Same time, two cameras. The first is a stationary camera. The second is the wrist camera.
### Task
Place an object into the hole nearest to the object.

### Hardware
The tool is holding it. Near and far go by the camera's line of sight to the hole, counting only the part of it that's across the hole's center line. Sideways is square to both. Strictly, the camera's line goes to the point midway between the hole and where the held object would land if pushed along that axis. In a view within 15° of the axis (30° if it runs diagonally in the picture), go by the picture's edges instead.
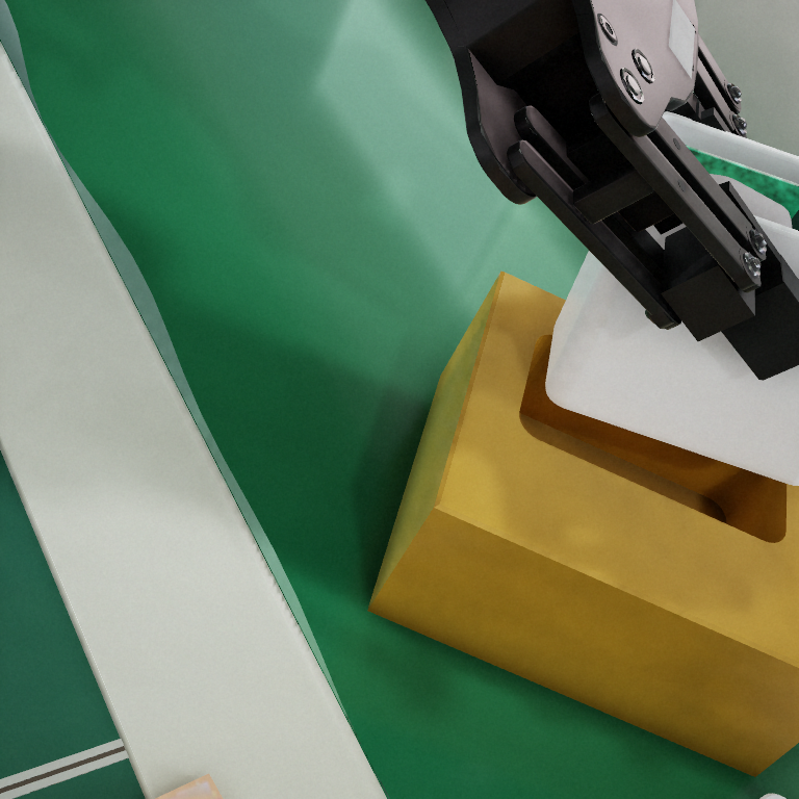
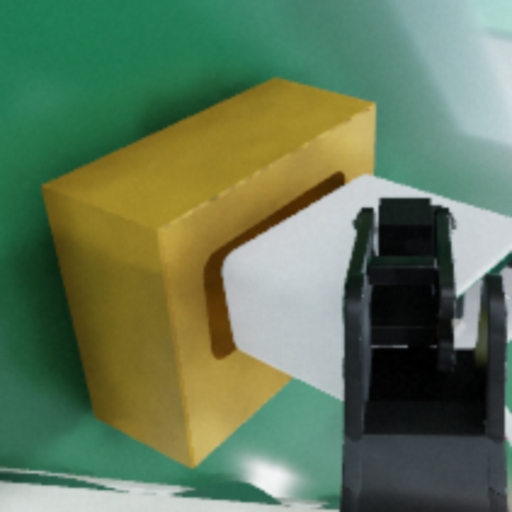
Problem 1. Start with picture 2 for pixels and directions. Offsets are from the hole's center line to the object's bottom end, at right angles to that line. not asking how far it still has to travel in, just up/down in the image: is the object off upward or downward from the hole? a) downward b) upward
b
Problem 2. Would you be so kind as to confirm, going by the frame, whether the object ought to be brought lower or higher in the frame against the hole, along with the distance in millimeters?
Lower, 3.0 mm
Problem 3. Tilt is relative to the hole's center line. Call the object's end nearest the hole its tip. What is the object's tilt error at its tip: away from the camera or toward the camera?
The tip is off by 7° away from the camera.
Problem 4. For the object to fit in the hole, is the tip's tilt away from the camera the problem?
Yes
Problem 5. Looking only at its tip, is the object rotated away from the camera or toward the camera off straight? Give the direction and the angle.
Away from the camera, 7°
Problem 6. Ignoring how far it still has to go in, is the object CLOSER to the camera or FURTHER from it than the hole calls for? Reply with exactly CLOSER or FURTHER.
CLOSER
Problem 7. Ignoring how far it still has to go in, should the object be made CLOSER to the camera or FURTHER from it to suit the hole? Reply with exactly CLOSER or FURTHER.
FURTHER
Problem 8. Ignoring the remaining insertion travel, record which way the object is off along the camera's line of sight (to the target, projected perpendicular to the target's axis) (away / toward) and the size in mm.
Toward, 2.1 mm
